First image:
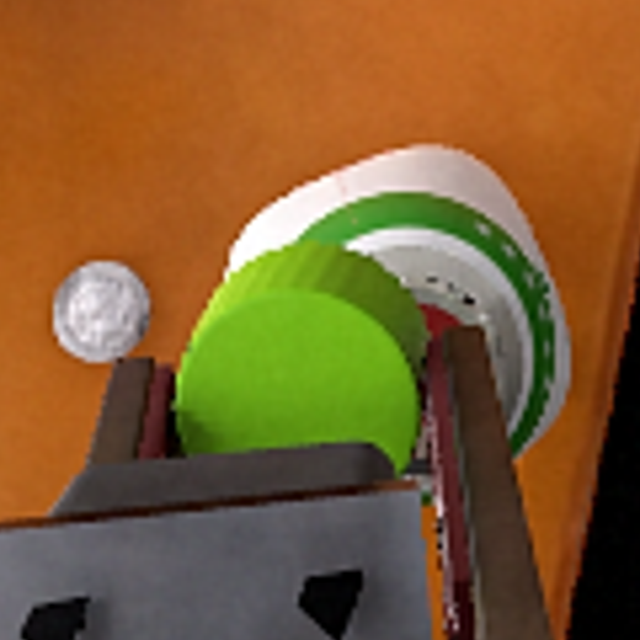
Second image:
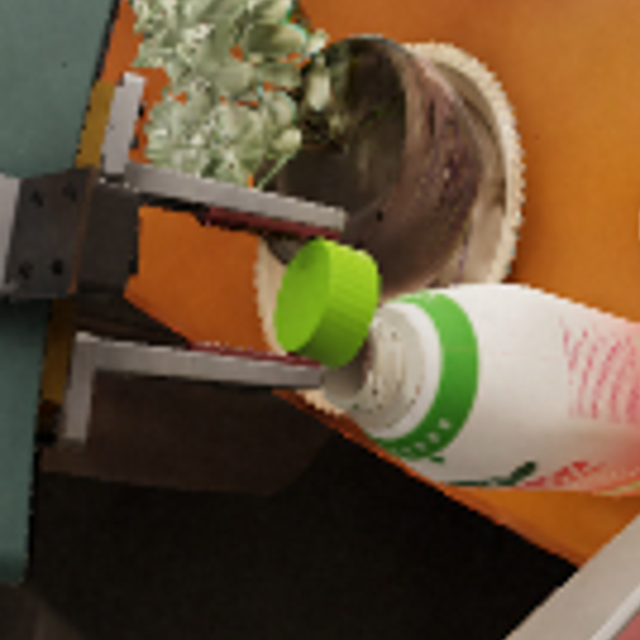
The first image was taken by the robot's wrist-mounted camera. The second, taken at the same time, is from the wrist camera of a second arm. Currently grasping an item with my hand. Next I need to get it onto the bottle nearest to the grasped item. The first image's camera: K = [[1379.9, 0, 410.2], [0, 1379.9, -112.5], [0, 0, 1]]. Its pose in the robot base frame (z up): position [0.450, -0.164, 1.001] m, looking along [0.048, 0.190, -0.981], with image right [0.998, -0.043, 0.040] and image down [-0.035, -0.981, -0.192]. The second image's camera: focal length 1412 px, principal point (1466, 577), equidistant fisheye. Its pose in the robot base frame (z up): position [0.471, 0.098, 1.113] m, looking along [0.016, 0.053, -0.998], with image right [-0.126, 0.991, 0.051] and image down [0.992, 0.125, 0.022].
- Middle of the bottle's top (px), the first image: (413, 380)
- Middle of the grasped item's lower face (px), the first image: (314, 357)
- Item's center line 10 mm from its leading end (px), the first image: (304, 389)
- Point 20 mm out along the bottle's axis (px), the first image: (420, 405)
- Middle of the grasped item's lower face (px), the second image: (346, 310)
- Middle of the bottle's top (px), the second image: (346, 362)
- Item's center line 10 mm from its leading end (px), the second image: (318, 301)
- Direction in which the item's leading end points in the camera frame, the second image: [0.19, 0.12, 0.97]
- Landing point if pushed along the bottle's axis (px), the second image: (365, 315)
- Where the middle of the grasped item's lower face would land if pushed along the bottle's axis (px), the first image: (316, 348)
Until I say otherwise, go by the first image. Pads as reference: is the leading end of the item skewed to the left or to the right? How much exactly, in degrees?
6 degrees right
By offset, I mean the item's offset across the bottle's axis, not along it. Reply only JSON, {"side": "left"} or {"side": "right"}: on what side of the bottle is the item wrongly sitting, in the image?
{"side": "left"}
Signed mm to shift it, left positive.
-13.4 mm
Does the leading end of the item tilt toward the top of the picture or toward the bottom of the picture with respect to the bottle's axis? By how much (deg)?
15 degrees up
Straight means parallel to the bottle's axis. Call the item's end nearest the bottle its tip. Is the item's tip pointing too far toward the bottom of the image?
No
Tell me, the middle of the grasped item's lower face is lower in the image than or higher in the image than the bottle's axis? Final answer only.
Higher
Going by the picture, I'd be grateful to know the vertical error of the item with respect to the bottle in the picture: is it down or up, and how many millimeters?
Up, 4.2 mm
